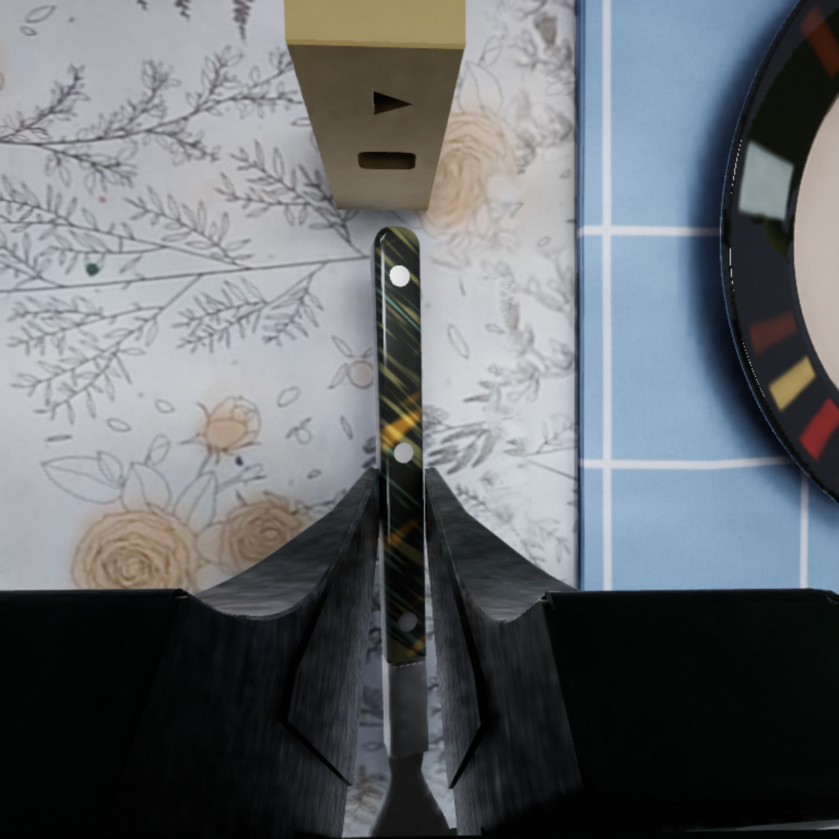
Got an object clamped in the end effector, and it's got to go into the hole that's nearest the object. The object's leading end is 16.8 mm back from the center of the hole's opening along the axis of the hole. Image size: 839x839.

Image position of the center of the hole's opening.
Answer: (386, 161)
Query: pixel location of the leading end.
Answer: (394, 229)
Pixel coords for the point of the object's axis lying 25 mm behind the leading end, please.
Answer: (396, 324)
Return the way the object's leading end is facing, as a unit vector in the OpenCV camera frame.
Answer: [-0.02, -1.00, -0.07]
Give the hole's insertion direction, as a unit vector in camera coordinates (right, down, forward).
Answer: [-0.01, -1.00, -0.07]
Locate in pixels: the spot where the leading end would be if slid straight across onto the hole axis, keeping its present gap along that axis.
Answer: (387, 227)
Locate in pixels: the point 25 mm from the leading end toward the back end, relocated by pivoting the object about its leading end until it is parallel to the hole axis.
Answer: (395, 324)
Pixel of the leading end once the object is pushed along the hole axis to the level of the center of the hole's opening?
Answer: (393, 163)
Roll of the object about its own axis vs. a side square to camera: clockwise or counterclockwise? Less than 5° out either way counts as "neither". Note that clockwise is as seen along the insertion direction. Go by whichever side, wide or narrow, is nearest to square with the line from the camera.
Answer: Clockwise
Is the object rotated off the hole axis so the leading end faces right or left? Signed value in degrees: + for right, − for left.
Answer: -1
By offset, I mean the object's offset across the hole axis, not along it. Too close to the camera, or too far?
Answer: Too far.
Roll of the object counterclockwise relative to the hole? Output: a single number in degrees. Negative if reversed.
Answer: -14
